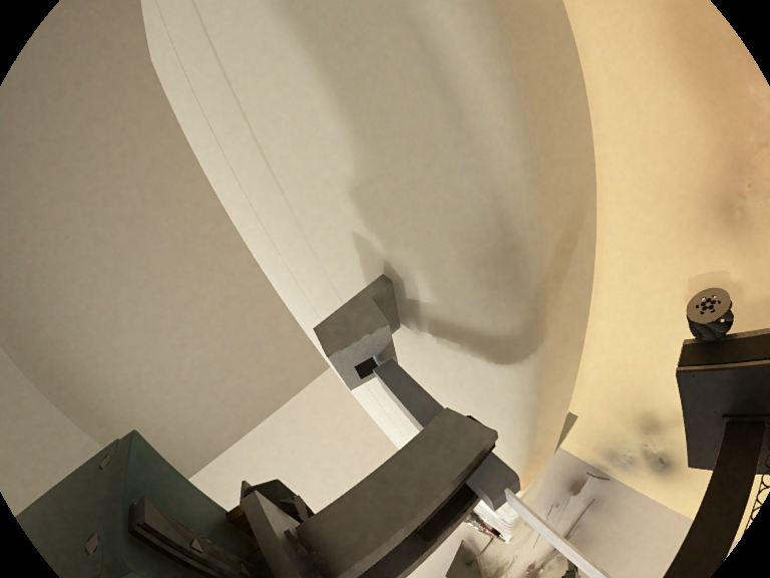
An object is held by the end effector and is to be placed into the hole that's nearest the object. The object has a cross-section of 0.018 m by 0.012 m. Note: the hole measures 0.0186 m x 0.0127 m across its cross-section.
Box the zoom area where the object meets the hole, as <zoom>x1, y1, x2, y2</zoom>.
<zoom>300, 320, 440, 460</zoom>
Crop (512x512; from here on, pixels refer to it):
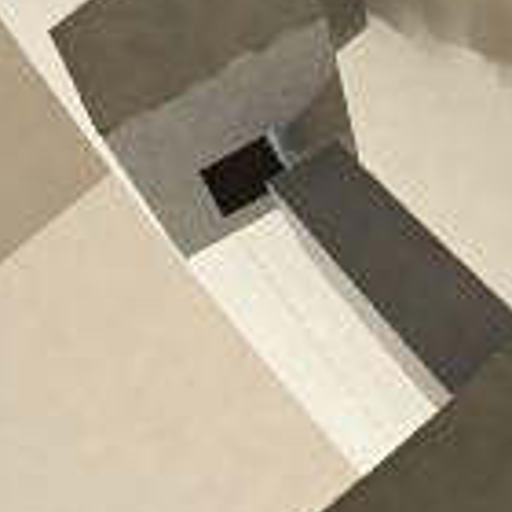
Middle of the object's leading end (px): (312, 190)
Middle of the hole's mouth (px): (247, 176)
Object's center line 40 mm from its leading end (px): (445, 333)
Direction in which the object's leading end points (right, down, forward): [-0.41, -0.23, 0.88]
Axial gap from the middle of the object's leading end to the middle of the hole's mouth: 5.3 mm
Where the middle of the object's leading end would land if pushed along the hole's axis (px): (295, 163)

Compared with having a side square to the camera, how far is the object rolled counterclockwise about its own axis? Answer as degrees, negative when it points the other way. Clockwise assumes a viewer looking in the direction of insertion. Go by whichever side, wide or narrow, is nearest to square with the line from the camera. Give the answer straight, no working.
-11

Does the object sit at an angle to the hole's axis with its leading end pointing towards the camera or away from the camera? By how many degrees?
Away, 28°

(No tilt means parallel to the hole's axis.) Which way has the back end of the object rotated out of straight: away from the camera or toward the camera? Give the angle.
Toward the camera, 28°

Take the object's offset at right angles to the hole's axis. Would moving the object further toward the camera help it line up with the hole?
Yes

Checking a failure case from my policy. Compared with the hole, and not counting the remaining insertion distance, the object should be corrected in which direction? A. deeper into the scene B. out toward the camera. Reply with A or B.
B
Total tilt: 29°
